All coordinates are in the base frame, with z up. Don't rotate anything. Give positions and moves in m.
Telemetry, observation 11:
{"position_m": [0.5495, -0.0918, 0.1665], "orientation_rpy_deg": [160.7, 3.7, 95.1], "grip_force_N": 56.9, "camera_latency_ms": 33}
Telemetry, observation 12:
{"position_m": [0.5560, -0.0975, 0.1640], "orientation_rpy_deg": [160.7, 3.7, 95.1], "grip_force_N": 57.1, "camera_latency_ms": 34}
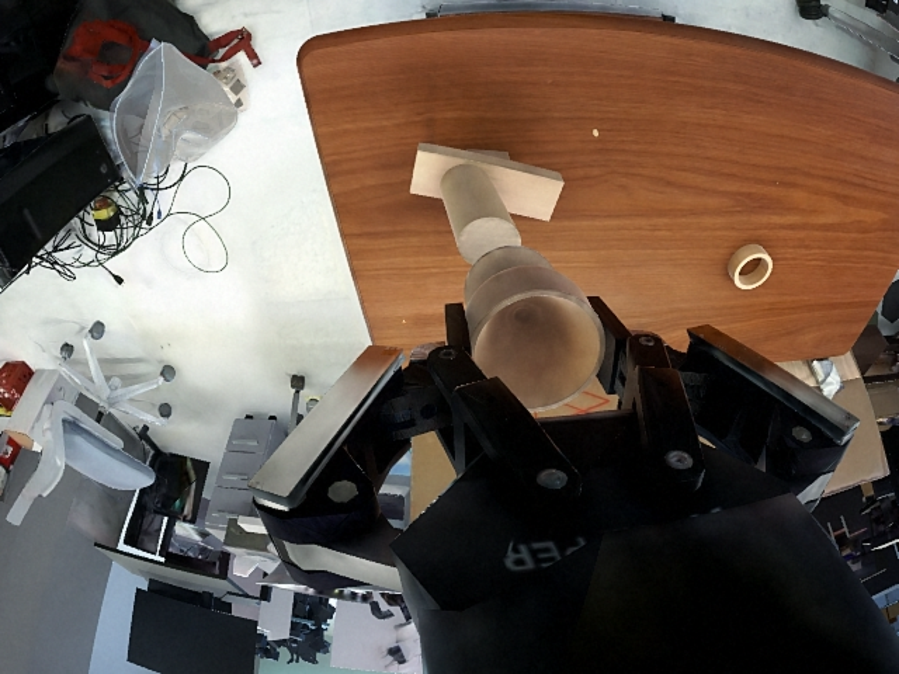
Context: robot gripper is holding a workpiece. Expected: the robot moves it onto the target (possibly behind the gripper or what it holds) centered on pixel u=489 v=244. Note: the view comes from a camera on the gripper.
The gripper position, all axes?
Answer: [0.5560, -0.0975, 0.1640]
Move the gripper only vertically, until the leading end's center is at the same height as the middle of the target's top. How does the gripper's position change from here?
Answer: [0.0000, 0.0000, -0.0341]
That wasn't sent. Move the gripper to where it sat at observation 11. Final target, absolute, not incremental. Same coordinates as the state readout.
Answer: [0.5495, -0.0918, 0.1665]
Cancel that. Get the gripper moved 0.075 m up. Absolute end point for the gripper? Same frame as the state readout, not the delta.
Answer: [0.5560, -0.0975, 0.2390]
